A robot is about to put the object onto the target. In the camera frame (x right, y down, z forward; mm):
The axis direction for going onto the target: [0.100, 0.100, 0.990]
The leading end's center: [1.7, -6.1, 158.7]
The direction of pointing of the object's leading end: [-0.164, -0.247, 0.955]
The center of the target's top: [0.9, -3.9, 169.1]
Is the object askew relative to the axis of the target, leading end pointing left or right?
left
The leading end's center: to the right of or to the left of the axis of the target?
right
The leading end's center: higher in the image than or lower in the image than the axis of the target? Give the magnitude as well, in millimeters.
higher, 1.2 mm
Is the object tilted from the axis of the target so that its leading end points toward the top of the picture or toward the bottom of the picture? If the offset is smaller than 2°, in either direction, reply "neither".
up
